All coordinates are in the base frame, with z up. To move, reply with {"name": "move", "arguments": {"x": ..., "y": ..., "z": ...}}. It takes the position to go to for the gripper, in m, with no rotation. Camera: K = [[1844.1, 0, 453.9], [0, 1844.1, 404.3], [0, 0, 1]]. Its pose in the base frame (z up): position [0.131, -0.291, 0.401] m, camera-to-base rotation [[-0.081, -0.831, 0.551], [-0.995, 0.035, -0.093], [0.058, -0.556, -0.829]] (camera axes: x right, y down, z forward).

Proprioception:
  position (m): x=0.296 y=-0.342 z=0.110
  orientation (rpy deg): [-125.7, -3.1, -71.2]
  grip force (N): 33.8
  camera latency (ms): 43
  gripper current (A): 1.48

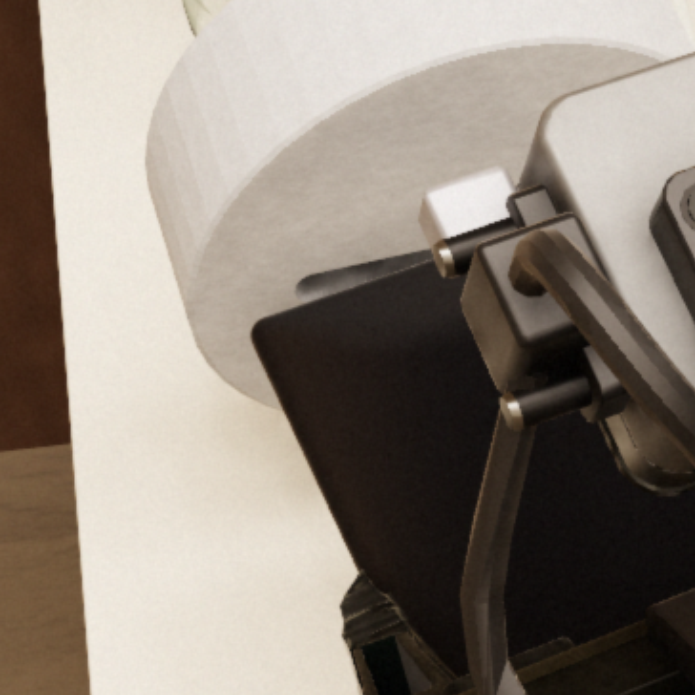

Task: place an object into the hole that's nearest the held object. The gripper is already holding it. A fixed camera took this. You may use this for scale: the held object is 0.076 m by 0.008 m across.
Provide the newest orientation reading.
[-125.7, -3.1, -71.2]
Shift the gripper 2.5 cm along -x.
{"name": "move", "arguments": {"x": 0.271, "y": -0.342, "z": 0.110}}
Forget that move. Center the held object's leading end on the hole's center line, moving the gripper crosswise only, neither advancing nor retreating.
{"name": "move", "arguments": {"x": 0.299, "y": -0.357, "z": 0.095}}
